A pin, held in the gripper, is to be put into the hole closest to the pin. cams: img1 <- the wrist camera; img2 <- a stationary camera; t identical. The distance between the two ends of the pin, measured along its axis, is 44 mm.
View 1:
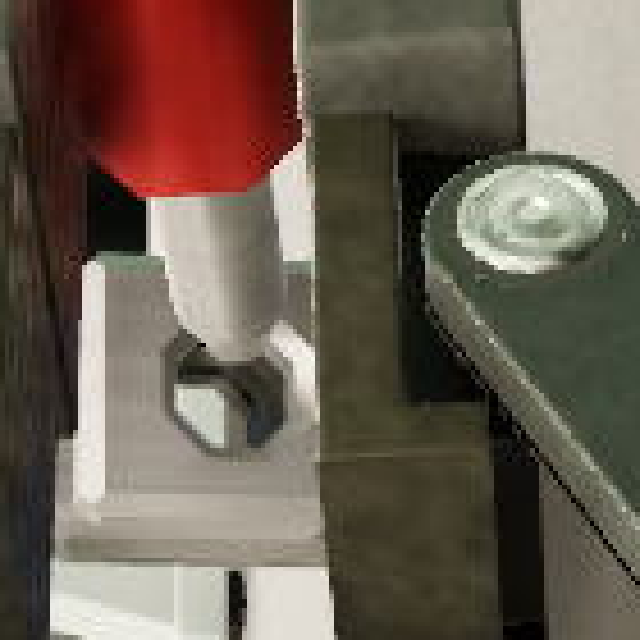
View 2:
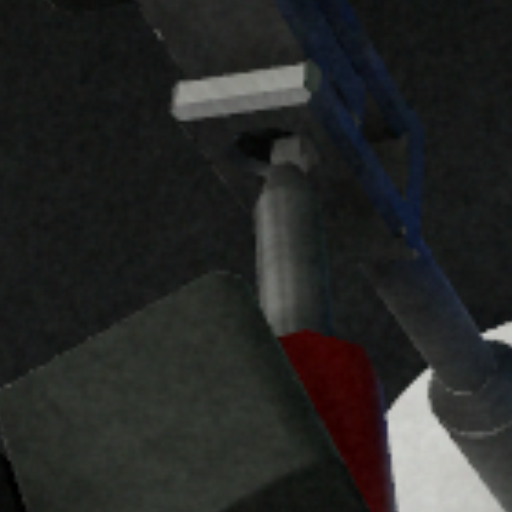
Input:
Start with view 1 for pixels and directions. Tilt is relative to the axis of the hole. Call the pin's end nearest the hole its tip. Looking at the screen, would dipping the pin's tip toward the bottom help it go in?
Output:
No
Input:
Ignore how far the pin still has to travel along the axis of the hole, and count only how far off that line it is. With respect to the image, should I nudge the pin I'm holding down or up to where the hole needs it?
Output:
down
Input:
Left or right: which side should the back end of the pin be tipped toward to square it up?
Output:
Right
